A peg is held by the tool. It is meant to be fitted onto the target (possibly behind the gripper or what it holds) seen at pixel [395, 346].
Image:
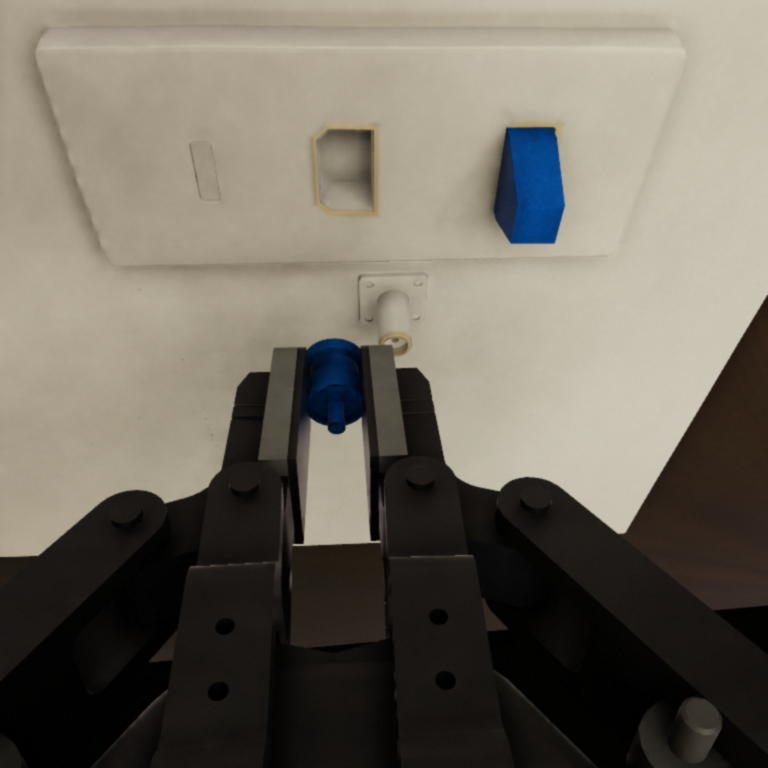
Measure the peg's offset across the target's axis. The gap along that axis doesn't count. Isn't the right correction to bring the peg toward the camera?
No
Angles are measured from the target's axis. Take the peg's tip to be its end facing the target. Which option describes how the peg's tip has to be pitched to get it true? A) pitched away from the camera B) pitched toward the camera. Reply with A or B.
B
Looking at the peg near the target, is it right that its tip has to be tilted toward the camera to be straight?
Yes
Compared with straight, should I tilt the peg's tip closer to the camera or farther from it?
Closer to the camera.
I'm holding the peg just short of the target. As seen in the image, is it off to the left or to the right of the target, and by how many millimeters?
To the left, 14.5 mm
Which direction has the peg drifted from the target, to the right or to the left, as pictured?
It has drifted to the left.
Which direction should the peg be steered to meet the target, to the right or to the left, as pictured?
It should be steered to the right.
